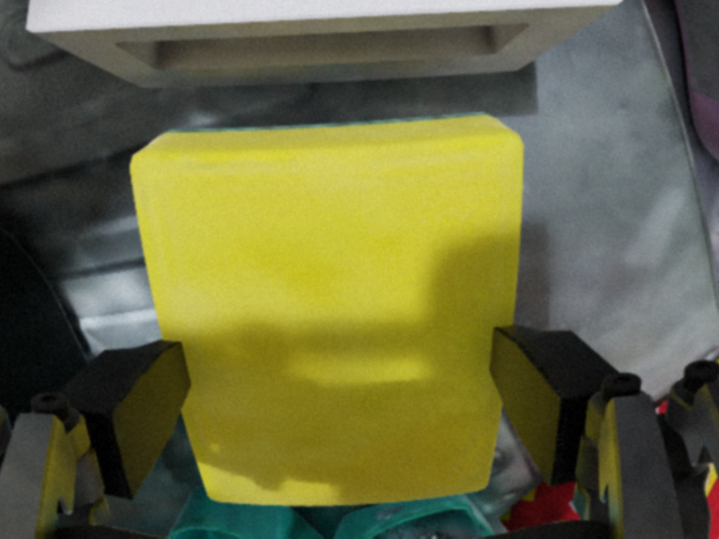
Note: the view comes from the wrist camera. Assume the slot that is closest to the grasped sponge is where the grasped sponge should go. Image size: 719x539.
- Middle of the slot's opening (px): x=322, y=50
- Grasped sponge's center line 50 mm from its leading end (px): x=336, y=323
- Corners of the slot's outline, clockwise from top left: x=111, y=42, x=532, y=22, x=494, y=54, x=156, y=70
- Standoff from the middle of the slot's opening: 18.7 mm
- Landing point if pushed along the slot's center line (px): x=321, y=51
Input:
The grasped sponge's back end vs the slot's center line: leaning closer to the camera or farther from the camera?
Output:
Farther
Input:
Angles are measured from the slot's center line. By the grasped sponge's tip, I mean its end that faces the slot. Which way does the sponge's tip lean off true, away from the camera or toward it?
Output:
Toward
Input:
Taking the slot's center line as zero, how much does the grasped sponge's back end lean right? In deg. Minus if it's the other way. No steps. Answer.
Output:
1
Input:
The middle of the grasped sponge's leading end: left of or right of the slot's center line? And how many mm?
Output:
Left, 0.3 mm
